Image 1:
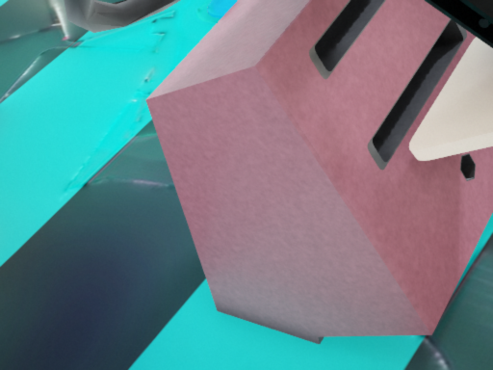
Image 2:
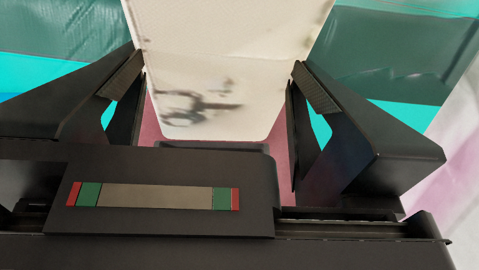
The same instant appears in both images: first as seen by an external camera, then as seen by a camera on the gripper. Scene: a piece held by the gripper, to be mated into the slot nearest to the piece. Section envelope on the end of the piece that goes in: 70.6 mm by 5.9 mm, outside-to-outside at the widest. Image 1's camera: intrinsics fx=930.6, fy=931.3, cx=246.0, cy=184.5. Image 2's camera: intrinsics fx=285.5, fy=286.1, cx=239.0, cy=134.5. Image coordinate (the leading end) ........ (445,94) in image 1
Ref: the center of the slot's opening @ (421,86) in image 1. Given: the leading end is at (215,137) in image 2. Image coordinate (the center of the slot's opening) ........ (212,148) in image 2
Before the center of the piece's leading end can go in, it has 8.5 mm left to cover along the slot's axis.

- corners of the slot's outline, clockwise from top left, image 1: (452,16), (464,38), (385,164), (370,141)
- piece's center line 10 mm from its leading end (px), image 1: (469,87)
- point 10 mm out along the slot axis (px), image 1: (445,80)
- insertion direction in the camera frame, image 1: [-0.69, 0.13, 0.71]
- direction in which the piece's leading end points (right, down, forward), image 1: [-0.64, 0.16, 0.75]
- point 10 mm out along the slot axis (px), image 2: (212,141)
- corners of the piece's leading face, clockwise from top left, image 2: (168,132), (261,134), (261,142), (168,140)
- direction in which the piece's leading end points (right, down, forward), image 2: [-0.12, 0.45, 0.89]
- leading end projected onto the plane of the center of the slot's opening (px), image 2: (215,143)
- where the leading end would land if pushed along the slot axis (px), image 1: (424,99)
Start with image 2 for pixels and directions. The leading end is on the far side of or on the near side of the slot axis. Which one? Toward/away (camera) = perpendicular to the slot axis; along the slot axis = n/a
far side
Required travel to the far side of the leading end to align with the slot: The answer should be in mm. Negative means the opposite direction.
-4.4
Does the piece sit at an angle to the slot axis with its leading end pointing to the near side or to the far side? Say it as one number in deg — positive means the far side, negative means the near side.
+3.9
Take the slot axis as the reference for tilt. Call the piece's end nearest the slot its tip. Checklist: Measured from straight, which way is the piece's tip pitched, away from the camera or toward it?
The tip is pitched 3.9° away from the camera.
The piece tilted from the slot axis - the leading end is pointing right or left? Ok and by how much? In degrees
left, 1.4°
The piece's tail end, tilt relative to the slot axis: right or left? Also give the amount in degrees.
right, 1.4°
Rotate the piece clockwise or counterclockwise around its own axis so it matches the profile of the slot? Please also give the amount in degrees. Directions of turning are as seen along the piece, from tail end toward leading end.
clockwise, 0.8°
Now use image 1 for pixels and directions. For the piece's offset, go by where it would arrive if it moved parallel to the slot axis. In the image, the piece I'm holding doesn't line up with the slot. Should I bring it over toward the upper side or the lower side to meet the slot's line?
upper
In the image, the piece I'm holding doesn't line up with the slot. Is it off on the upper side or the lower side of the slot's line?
lower
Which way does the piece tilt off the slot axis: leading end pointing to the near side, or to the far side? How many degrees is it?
far side, 3.1°
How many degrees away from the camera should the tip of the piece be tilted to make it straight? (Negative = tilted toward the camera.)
-3.1°
